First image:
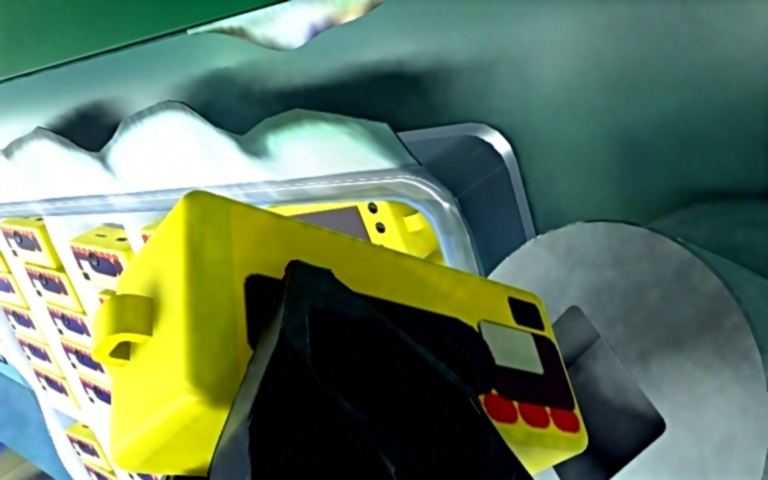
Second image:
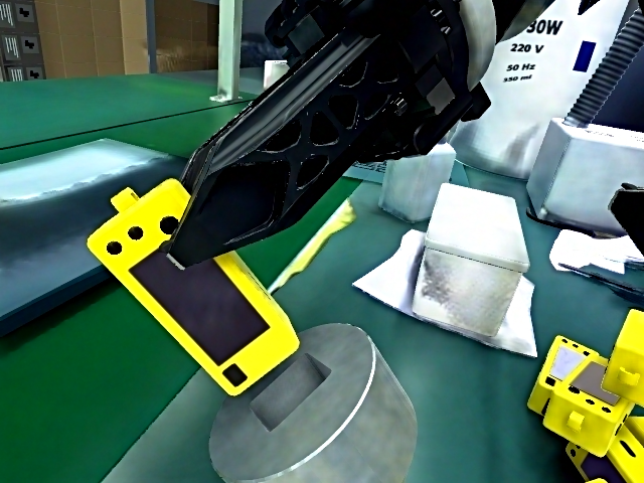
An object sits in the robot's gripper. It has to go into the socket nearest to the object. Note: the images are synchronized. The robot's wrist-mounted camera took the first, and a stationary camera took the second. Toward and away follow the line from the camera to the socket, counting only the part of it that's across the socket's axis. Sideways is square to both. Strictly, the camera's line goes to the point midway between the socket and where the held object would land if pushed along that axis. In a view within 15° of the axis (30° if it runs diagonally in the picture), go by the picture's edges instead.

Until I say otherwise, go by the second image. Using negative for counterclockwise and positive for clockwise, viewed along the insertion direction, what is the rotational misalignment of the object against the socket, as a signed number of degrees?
+15°
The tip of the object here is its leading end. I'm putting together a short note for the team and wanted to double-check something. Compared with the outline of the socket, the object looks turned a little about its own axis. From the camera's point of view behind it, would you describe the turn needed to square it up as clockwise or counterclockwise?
Counterclockwise
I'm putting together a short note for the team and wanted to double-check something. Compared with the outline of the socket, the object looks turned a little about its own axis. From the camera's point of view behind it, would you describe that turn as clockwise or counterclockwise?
Clockwise
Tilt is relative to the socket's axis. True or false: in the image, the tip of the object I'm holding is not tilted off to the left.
True
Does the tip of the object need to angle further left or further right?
Further left
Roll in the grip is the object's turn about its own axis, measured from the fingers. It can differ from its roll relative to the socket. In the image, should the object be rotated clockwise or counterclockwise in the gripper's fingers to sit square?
counterclockwise
